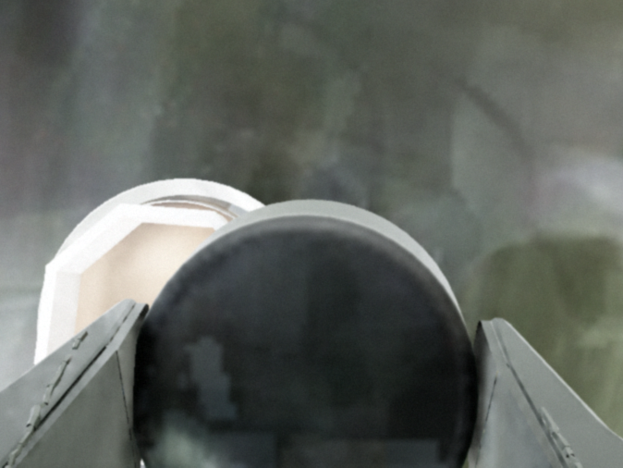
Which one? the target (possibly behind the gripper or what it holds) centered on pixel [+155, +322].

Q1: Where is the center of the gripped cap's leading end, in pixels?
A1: (309, 357)
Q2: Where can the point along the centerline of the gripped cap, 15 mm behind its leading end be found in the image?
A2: (304, 385)
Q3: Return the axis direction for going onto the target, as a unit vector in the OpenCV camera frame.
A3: [0.00, 0.20, 0.98]
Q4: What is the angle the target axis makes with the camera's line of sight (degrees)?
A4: 8 deg
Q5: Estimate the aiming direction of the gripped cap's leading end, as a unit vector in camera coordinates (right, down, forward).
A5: [0.01, 0.05, 1.00]
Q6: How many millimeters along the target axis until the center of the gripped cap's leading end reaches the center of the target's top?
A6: Can't tell exactly when looking along the axis: probably 0 to 15 mm. A look from the side would settle it.
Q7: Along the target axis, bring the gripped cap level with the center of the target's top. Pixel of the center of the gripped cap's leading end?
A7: (311, 353)
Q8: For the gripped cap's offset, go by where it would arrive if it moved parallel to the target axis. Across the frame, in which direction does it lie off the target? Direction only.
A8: right
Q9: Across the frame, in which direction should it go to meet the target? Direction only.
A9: left
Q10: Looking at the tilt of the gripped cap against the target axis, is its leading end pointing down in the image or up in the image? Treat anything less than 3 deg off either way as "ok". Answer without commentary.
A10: up
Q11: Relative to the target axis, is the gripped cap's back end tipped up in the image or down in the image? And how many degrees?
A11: down, 9 deg
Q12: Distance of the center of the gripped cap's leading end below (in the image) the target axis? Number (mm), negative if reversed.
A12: 3.8
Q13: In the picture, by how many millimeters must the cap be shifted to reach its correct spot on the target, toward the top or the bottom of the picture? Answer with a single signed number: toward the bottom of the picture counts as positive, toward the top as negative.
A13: -3.8 mm
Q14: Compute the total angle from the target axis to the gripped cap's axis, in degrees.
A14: 9 deg
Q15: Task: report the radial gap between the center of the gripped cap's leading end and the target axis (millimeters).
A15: 20.0 mm
